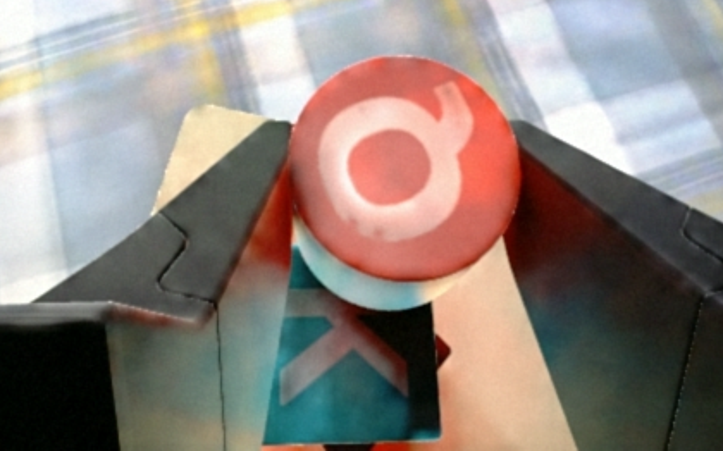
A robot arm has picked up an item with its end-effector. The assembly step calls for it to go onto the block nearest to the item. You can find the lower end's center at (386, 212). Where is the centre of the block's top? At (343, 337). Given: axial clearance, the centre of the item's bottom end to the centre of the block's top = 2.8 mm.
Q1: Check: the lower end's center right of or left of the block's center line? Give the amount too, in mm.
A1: Right, 7 mm
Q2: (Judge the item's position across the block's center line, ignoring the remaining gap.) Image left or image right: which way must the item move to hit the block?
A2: Image left
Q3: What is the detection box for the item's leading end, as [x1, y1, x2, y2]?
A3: [292, 124, 479, 310]
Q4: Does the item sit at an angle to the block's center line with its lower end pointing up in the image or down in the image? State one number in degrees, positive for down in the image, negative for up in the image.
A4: 0
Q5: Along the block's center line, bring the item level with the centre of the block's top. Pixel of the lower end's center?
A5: (384, 216)
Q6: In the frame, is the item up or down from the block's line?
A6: It's up from the line in the frame.
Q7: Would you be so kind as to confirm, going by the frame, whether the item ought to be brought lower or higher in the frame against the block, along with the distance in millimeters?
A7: Lower, 19 mm
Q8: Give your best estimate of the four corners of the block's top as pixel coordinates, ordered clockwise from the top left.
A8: (251, 242), (429, 238), (445, 442), (245, 448)
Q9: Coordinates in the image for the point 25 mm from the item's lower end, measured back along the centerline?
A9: (402, 167)
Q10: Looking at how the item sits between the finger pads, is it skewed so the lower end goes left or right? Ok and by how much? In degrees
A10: 0°
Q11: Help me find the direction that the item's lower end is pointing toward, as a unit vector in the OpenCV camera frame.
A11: [-0.04, 0.45, 0.89]
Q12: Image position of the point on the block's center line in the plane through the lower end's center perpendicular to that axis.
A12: (343, 335)
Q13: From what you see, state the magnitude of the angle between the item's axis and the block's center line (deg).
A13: 1°
